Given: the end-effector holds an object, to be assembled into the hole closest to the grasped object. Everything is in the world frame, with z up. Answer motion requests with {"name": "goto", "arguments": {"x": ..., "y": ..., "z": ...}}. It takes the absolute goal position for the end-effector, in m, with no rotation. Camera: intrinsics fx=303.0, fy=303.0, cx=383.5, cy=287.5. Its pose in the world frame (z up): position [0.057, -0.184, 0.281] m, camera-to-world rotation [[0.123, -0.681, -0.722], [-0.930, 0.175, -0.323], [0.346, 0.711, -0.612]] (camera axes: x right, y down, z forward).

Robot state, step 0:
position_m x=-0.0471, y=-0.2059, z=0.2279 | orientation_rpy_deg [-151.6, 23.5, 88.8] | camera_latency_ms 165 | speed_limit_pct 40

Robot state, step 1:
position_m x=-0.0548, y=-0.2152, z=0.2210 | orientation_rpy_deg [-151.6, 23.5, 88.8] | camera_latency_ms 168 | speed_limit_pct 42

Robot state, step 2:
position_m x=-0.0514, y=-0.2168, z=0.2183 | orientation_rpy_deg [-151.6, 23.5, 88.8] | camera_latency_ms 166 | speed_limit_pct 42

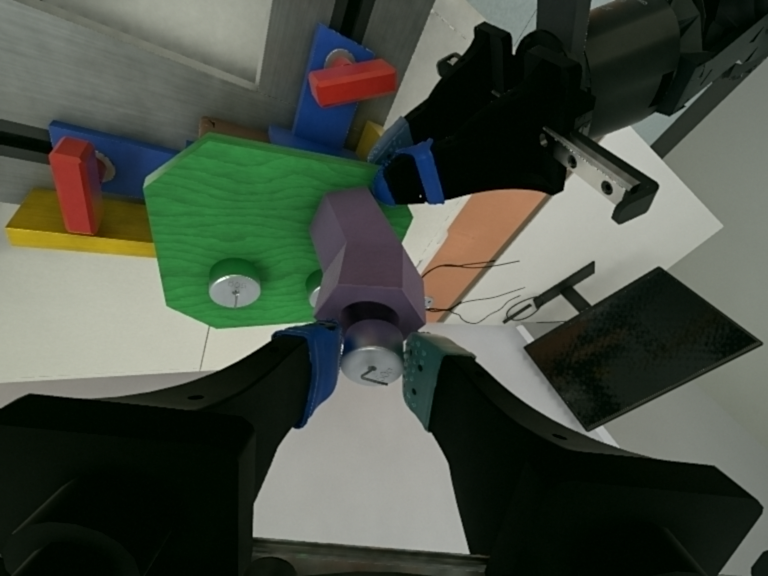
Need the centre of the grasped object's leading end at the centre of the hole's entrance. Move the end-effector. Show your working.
Now at x=-0.0514, y=-0.2168, z=0.2183
Move by x=0.0062, y=0.0009, z=-0.0053
x: -0.0514 + 0.0062 = -0.0452
y: -0.2168 + 0.0009 = -0.2159
z: 0.2183 - 0.0053 = 0.2130
Final answer: {"name": "goto", "arguments": {"x": -0.0452, "y": -0.2159, "z": 0.2130}}
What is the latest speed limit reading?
42%
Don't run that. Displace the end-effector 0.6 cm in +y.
{"name": "goto", "arguments": {"x": -0.0514, "y": -0.2108, "z": 0.2183}}
